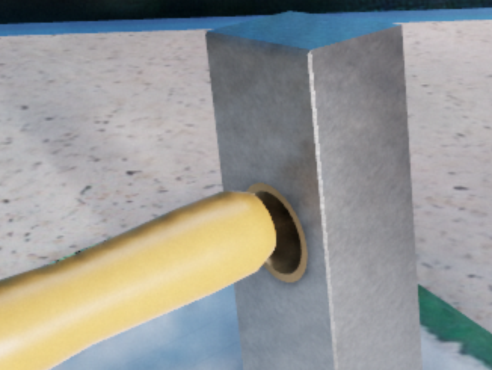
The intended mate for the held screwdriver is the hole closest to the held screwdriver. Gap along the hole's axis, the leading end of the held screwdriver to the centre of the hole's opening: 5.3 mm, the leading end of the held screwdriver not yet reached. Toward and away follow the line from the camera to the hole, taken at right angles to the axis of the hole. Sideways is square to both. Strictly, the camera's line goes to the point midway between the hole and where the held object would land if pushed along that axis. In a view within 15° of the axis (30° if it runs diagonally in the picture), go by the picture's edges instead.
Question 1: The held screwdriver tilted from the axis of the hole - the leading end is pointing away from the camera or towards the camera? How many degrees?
Towards, 3°
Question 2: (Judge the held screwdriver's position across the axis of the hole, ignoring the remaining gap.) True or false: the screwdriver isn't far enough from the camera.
True
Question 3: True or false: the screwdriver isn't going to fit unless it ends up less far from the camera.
False
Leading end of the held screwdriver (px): (260, 221)
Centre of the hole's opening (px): (273, 232)
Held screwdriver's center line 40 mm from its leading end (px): (43, 316)
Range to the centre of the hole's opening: 14.3 cm
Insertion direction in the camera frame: [0.84, -0.20, 0.51]
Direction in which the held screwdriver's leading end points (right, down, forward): [0.85, -0.24, 0.47]
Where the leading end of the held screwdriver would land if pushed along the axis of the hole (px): (284, 211)
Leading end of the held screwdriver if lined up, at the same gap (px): (250, 242)
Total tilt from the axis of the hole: 3°
